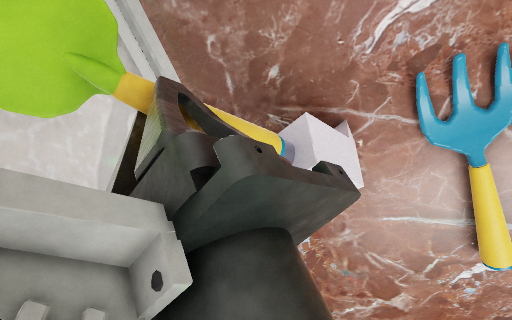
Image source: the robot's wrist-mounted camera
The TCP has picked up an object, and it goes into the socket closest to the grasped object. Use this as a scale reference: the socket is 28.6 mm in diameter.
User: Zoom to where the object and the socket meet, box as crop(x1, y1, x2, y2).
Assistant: crop(160, 80, 330, 250)
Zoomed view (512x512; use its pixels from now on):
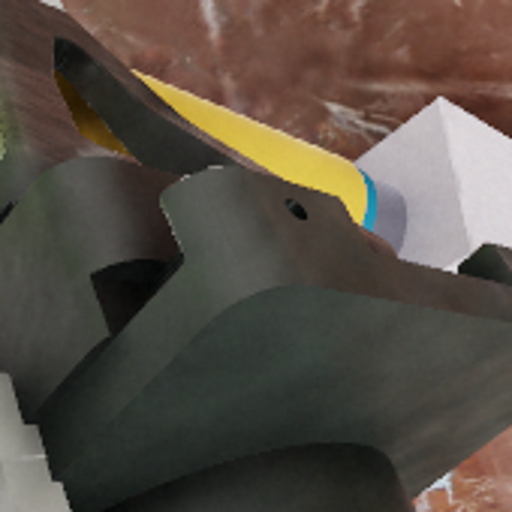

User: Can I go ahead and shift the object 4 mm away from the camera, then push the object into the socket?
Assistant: Yes. It's already straight, so go ahead.
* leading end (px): (338, 224)
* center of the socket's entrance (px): (362, 237)
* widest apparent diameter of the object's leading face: 117 px
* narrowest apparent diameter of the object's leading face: 71 px
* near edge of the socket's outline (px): (399, 253)
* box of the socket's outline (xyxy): [321, 180, 407, 295]
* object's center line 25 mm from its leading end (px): (252, 184)
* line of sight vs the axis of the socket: 52 deg
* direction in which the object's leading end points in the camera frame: [0.75, 0.32, 0.57]
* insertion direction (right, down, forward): [0.76, 0.32, 0.56]
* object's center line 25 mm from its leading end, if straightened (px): (251, 185)
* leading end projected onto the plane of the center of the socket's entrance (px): (372, 239)
